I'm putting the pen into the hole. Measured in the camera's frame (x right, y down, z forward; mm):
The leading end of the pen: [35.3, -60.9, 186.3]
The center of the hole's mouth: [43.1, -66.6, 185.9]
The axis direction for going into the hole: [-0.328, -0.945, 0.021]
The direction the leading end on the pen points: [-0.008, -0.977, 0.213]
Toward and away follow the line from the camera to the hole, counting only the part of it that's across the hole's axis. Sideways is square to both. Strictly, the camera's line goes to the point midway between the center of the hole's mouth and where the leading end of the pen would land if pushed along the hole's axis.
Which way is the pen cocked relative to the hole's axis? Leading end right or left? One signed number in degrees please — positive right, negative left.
14
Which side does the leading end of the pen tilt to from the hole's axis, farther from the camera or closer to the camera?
Farther
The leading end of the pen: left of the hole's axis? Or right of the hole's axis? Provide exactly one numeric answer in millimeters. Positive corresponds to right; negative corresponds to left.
-8.9
